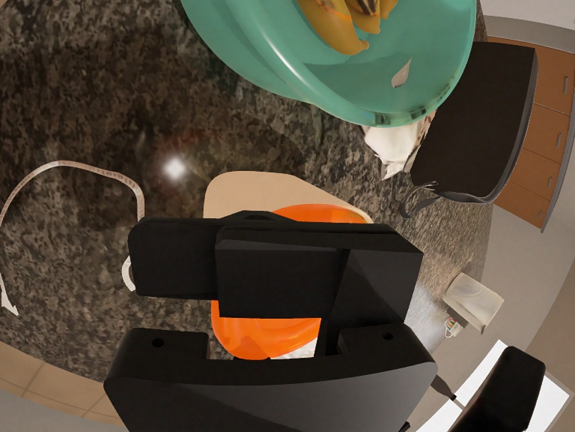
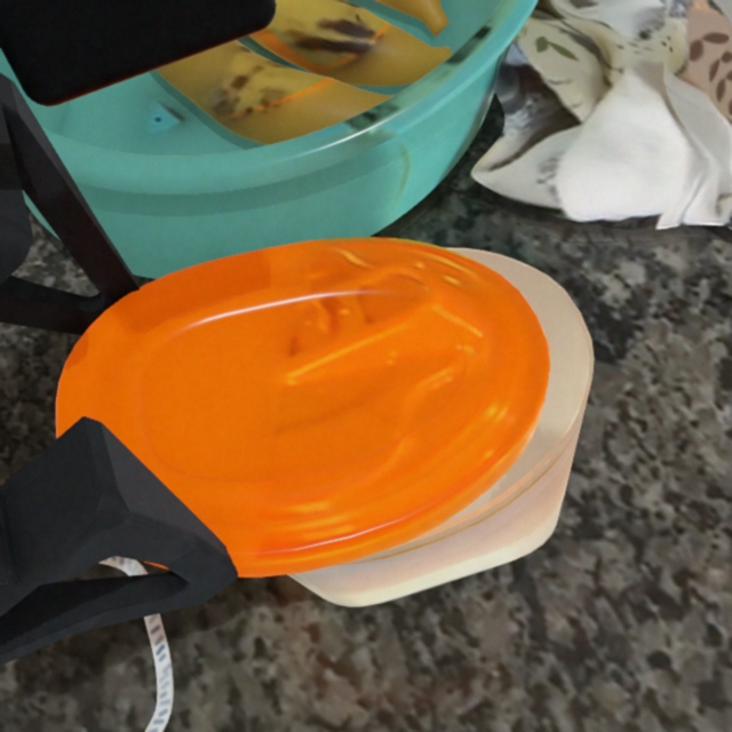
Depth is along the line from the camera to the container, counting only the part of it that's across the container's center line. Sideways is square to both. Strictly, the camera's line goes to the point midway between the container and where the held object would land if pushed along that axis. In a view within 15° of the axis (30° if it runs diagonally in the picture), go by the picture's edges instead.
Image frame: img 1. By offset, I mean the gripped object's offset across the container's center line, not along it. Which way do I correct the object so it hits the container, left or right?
right
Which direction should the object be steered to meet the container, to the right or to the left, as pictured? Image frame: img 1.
It should be steered to the right.
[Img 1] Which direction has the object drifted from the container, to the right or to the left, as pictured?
It has drifted to the left.
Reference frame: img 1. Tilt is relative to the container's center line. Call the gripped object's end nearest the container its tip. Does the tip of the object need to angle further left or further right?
Further right
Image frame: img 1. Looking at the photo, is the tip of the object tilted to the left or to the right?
To the left.
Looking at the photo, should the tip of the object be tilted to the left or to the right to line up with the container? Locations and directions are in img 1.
To the right.
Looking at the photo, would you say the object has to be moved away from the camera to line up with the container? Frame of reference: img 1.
Yes
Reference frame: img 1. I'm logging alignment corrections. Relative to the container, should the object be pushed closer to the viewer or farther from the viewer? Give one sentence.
It should be pushed farther from the viewer.
